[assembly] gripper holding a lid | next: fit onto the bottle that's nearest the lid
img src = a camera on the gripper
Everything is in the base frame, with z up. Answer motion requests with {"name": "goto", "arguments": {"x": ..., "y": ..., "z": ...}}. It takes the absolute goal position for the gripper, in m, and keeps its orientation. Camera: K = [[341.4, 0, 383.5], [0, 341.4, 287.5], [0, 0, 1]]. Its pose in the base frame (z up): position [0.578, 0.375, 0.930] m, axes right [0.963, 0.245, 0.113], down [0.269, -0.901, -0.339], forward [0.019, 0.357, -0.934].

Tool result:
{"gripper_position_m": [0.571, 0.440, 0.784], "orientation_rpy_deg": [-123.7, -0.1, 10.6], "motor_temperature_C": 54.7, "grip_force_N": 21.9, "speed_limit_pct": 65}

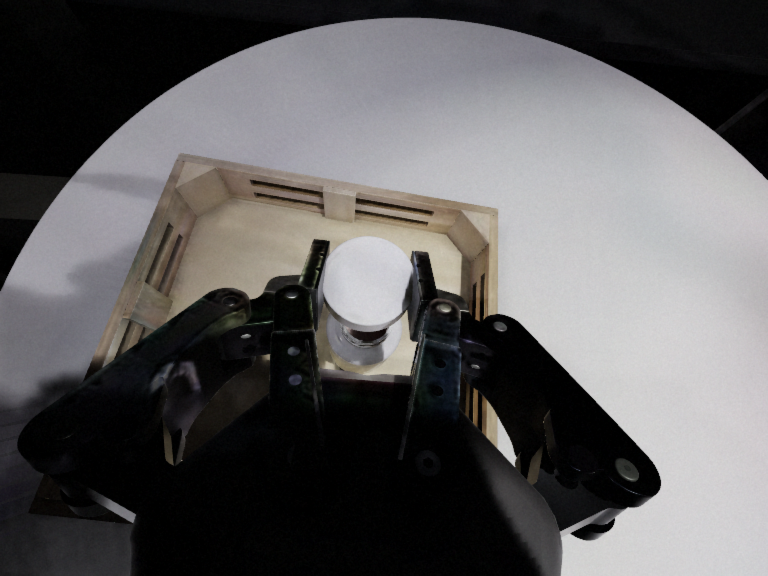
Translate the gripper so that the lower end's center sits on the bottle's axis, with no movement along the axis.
{"name": "goto", "arguments": {"x": 0.574, "y": 0.448, "z": 0.784}}
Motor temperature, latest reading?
54.7 C
